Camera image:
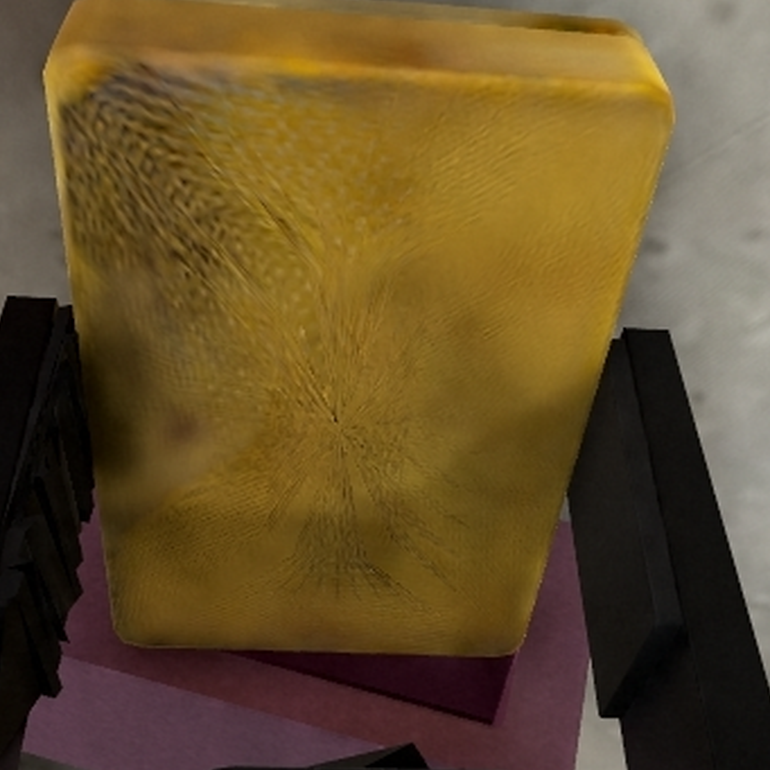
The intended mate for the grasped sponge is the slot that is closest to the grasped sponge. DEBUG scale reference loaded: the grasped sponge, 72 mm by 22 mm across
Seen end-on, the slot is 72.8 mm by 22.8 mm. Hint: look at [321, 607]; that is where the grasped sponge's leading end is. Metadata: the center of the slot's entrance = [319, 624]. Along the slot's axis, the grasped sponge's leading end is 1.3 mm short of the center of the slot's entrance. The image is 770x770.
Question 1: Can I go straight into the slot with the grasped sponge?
No. Roll the grasped sponge 16° clockwise, as seen from its back end. Shift the grasped sponge 3.0 mm toward the viewer. Then guide it straight in.
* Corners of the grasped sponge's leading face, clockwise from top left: [137, 556], [501, 569], [514, 661], [120, 649]
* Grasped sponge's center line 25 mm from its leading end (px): [328, 512]
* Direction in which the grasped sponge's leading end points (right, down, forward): [-0.09, 0.73, 0.68]
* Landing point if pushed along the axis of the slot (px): [320, 611]
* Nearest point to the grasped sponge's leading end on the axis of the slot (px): [319, 620]
